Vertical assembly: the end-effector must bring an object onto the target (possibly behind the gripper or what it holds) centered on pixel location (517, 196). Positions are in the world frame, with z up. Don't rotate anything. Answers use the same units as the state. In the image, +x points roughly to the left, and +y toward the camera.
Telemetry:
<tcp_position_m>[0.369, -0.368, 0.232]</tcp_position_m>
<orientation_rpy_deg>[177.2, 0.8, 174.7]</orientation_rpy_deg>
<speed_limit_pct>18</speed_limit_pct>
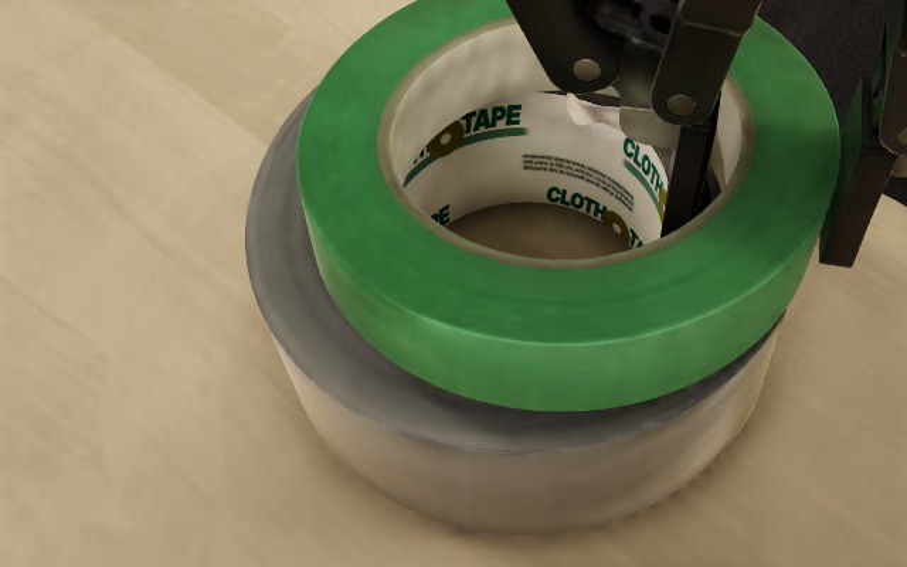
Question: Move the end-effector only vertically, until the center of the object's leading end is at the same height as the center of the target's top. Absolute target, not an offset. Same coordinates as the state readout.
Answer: [0.369, -0.368, 0.224]

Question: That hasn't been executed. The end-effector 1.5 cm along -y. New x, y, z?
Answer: [0.369, -0.383, 0.232]

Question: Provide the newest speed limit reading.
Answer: 18%
